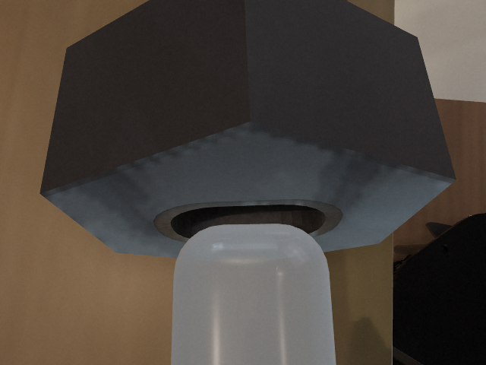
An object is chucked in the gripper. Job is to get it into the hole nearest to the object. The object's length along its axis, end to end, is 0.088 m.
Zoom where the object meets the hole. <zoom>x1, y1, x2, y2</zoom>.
<zoom>140, 85, 420, 365</zoom>
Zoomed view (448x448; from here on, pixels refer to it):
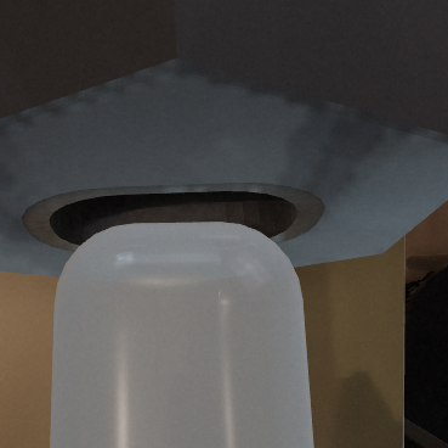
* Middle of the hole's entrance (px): [173, 224]
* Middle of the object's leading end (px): [176, 225]
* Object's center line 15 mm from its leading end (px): [178, 332]
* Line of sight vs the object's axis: 81°
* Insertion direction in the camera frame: [-0.03, -0.92, 0.40]
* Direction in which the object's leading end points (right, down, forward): [-0.02, -0.96, 0.27]
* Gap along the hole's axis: 1 mm
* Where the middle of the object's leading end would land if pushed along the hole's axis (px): [176, 220]
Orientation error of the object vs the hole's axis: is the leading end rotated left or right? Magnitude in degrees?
1° right
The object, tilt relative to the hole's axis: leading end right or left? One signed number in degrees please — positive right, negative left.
1
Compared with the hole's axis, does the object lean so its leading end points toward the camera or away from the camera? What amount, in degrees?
8° toward
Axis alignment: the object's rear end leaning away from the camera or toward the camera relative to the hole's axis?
Away
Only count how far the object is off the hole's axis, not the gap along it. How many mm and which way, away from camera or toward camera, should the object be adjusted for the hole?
2 mm away from the camera.
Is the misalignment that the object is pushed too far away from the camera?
No
